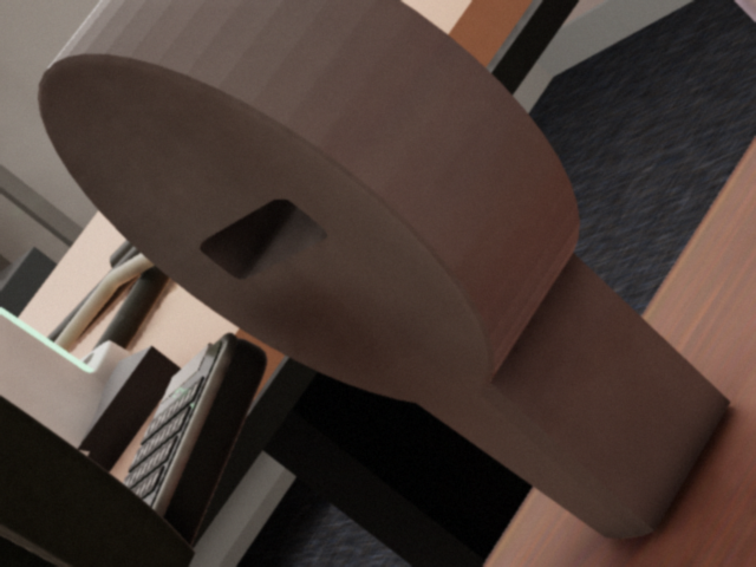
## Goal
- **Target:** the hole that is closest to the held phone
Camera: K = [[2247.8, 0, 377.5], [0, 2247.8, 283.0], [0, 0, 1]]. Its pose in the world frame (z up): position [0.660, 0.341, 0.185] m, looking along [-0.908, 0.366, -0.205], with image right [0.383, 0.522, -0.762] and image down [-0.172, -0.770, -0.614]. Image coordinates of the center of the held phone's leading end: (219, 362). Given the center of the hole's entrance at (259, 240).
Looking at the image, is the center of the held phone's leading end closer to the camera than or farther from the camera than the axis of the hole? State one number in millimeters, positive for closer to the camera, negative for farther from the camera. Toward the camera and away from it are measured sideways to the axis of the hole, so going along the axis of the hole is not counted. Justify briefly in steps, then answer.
Leading end at (219, 362), hole at (259, 240)
Gap along the axis ≈ 18.5 mm
Pushed straight in, it lands at (263, 299)
Its miss has a component of 45.9 px farther from the camera
Scale that way ≈ 1.53 px/mm
Offset = 45.9 / 1.53 = 30.0 mm
Answer: -30.0
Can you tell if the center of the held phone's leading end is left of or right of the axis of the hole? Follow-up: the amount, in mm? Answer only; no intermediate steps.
Right, 8.2 mm
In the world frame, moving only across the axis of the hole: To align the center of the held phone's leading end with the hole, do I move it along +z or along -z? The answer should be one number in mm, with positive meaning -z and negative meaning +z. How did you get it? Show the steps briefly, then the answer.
Move right ≈ -8.2 mm, along [0.17, 0.00, -0.99]
Move farther from the camera ≈ -30.0 mm, along [-0.99, 0.00, -0.17]
z: -8.2 × -0.99 + -30.0 × -0.17 = 13.2 mm
Answer: -13.2
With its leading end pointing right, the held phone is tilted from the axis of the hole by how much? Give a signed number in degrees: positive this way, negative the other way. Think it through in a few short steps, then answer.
Leading end at (219, 362)
30 mm back along its center line: (170, 479)
If it were straight, that would be at (145, 468)
The difference has a component of 26.3 px right
At about 4.5 px/mm, that's 26.3 / 4.5 = 5.8 mm
Its rear end leans asin(5.8 / 30) = 11° that way, so its leading end points left
Answer: -11
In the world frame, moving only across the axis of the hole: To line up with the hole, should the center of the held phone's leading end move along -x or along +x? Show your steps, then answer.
Move right ≈ -8.2 mm, along [0.17, 0.00, -0.99]
Move farther from the camera ≈ -30.0 mm, along [-0.99, 0.00, -0.17]
x: -8.2 × 0.17 + -30.0 × -0.99 = 28.3 mm
Answer: +x
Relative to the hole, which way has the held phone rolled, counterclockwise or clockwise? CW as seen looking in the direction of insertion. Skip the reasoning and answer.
Counterclockwise
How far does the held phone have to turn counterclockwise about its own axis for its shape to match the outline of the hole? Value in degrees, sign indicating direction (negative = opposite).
-6
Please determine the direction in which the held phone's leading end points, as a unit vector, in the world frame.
[-0.09, 0.98, 0.18]
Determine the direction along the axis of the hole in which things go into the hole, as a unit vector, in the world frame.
[0.00, 1.00, 0.00]
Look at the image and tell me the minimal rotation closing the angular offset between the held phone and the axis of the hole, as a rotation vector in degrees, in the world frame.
[-11, 0, -5]
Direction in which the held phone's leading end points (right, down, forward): [0.34, -0.85, 0.40]
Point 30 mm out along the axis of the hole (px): (183, 348)
